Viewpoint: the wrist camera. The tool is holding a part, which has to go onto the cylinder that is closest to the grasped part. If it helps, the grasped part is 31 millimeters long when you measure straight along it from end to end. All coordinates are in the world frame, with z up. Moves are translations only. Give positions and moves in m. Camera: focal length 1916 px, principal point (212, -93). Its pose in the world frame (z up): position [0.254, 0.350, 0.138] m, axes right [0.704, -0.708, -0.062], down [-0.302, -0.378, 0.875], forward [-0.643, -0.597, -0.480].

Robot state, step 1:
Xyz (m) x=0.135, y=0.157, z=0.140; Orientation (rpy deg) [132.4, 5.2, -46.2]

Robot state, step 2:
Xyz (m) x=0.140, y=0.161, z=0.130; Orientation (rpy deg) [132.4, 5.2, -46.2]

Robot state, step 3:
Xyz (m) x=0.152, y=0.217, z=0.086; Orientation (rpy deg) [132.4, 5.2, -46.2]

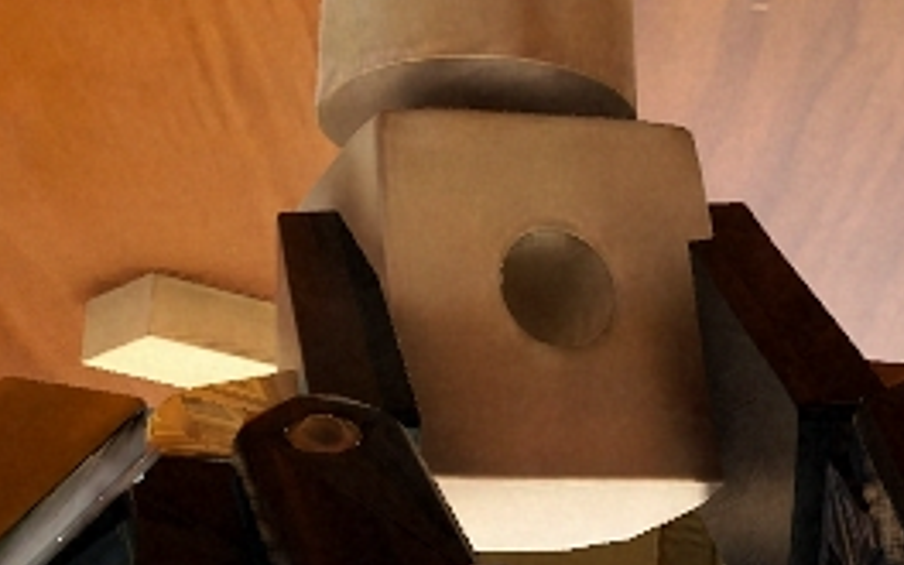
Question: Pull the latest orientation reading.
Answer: [132.4, 5.2, -46.2]

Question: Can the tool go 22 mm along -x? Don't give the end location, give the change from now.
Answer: x=-0.022, y=0.000, z=0.000

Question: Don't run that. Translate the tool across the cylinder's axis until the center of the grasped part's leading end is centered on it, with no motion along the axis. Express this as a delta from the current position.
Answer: x=0.002, y=0.003, z=0.000

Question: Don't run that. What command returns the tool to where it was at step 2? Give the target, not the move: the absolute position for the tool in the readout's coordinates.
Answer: x=0.140, y=0.161, z=0.130
